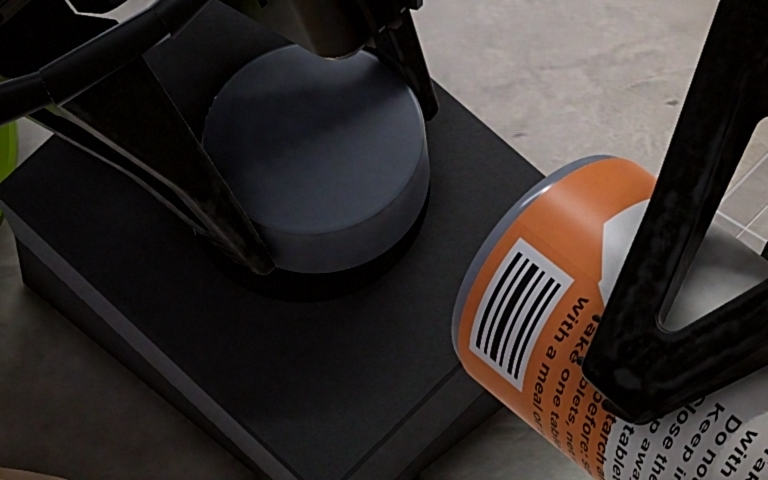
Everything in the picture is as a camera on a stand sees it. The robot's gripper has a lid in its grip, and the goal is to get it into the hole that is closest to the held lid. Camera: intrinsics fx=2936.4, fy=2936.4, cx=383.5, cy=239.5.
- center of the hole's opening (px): (308, 188)
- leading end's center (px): (319, 175)
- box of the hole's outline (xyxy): [187, 77, 429, 301]
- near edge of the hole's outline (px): (336, 297)
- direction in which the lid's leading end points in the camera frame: [0.07, 0.46, 0.89]
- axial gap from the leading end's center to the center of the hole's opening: 8.2 mm
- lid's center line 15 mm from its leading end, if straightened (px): (313, 147)
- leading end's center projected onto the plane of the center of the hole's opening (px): (323, 189)

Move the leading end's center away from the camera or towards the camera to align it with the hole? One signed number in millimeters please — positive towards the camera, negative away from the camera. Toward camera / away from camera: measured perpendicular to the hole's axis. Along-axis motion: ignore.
-1.3

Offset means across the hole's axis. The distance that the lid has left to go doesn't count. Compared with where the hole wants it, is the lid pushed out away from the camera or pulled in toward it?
Pulled in

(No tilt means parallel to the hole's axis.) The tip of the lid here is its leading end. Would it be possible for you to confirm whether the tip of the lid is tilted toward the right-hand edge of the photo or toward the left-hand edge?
It is tilted toward the left-hand edge.

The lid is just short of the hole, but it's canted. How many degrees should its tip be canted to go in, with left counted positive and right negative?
-2°

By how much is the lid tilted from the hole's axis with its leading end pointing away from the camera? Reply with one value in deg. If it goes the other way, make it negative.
-5

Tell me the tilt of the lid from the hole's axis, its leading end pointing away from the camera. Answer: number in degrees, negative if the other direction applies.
-5

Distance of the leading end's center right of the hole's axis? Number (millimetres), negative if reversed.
3.2

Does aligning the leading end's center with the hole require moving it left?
yes
